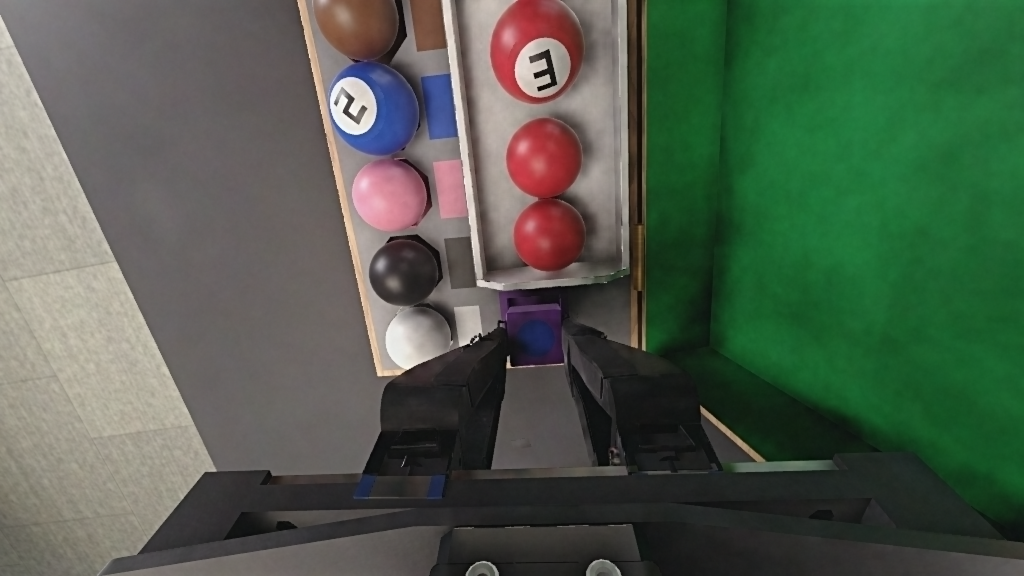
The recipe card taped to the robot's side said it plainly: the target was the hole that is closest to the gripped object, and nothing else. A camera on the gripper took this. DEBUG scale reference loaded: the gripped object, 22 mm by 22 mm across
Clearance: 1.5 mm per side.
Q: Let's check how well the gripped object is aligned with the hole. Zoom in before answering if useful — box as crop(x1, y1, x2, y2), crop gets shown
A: crop(490, 270, 590, 370)
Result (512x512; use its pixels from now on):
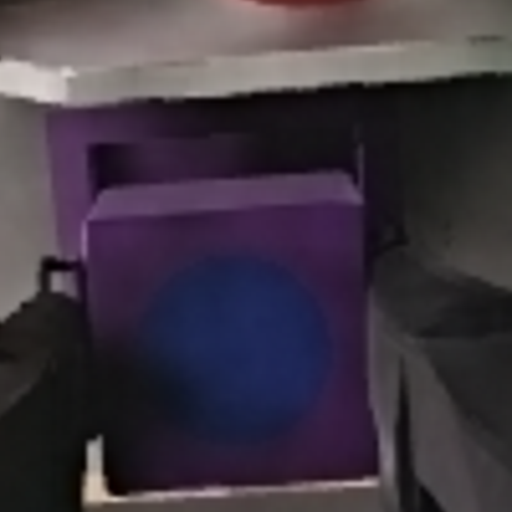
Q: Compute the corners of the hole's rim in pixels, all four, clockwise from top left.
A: (84, 143), (363, 127), (374, 379), (105, 392)
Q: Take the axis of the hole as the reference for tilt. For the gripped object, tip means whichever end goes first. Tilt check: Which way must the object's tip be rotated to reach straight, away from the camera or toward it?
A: The tip must be rotated 13° toward the camera.
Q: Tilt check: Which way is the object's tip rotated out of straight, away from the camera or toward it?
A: The tip is rotated 13° away from the camera.
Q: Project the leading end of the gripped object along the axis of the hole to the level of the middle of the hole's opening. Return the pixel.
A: (232, 260)
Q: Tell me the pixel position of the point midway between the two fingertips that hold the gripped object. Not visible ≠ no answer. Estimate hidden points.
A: (230, 283)
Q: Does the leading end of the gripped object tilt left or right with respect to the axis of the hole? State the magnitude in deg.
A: 0°
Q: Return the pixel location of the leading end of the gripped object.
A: (233, 302)
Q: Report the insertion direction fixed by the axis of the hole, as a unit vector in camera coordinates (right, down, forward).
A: [0.05, -0.29, 0.96]
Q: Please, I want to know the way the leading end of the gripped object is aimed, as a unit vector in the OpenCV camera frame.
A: [0.06, -0.07, 1.00]
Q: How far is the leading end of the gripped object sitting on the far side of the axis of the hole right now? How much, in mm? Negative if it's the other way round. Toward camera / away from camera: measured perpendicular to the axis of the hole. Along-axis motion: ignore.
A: -0.2
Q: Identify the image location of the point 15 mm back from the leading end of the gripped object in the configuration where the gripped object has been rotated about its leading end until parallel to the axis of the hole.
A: (235, 374)
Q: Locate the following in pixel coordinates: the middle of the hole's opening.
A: (231, 263)
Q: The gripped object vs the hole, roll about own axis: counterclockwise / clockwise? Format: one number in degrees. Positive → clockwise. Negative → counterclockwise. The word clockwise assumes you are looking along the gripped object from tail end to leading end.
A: -1
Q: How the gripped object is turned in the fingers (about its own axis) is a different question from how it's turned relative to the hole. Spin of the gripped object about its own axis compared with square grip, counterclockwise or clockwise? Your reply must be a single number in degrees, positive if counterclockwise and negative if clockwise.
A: 1
